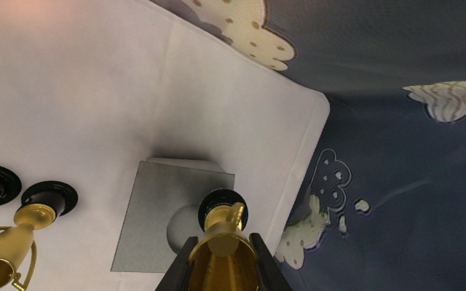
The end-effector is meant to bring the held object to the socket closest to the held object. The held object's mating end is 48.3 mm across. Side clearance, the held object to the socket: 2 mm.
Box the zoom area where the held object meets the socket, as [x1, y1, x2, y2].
[130, 91, 330, 291]
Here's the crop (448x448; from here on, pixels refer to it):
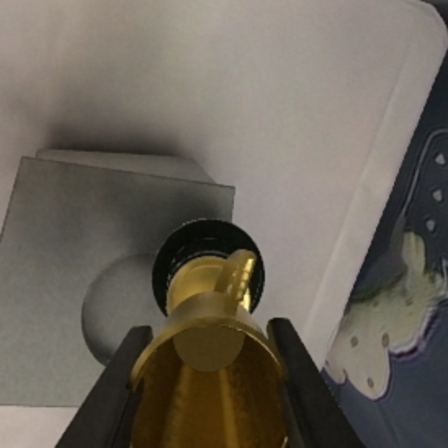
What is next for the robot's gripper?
Tilt the held object's back end 10° to the right and 6° toward the top of the picture, pivoting on its leading end. Shift the held object 27 mm to the left and 17 mm toward the bottom of the picture. Then guide it straight in.
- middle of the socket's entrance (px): (141, 310)
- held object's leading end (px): (208, 275)
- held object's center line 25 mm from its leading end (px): (208, 293)
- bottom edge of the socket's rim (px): (138, 375)
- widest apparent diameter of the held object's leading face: 118 px
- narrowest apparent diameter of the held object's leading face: 112 px
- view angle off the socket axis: 12°
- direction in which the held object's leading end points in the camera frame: [-0.06, 0.14, 0.99]
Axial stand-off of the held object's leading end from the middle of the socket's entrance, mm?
Can't tell exactly when looking along the axis: roughly 4 to 25 mm. A look from the side would help.
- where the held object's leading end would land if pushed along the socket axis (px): (200, 269)
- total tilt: 12°
